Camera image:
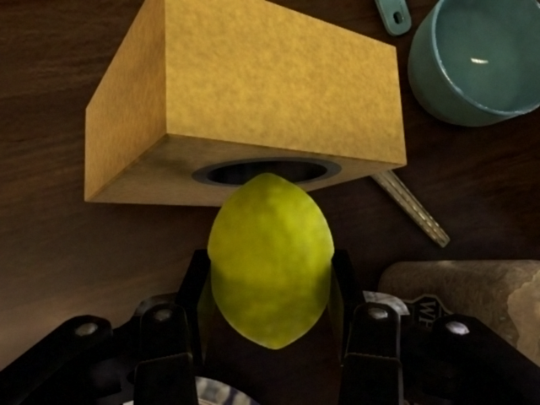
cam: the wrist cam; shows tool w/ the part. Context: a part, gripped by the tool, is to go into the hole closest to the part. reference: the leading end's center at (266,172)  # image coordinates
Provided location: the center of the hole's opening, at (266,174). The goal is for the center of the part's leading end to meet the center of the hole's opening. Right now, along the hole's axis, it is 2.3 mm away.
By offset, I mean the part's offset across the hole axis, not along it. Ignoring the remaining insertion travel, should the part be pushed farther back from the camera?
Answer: Yes.
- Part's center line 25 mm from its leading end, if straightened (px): (269,240)
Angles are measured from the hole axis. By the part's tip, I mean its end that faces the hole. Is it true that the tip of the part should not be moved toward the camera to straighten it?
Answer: Yes
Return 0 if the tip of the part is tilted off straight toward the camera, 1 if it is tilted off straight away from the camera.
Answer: 0
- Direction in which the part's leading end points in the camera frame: [-0.05, -1.00, 0.00]
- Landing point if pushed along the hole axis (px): (266,166)
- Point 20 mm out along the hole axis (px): (269,224)
